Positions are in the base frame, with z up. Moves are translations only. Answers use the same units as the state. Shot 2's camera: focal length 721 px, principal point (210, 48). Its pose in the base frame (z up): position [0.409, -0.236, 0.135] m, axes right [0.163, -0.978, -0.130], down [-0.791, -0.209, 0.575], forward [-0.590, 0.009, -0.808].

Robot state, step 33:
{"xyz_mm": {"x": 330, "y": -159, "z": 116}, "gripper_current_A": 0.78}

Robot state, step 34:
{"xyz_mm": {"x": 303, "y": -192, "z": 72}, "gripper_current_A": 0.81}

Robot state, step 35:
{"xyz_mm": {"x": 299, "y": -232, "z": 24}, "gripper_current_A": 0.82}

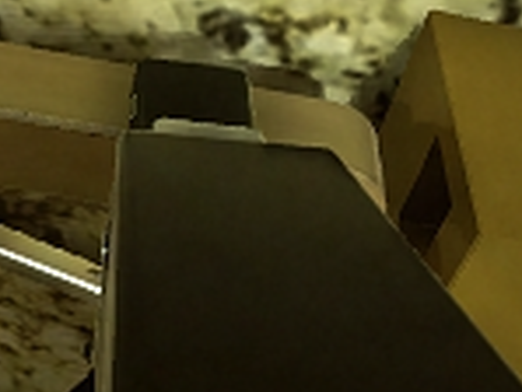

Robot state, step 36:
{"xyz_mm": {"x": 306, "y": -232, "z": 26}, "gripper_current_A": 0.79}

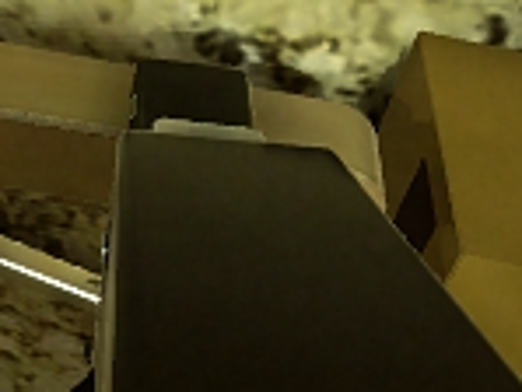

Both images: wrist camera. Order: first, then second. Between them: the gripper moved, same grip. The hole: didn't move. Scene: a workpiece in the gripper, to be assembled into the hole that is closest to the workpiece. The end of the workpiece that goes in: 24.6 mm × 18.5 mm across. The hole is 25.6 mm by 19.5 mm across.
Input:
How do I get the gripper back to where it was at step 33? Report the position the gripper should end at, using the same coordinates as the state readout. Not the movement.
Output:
{"x": 330, "y": -159, "z": 116}
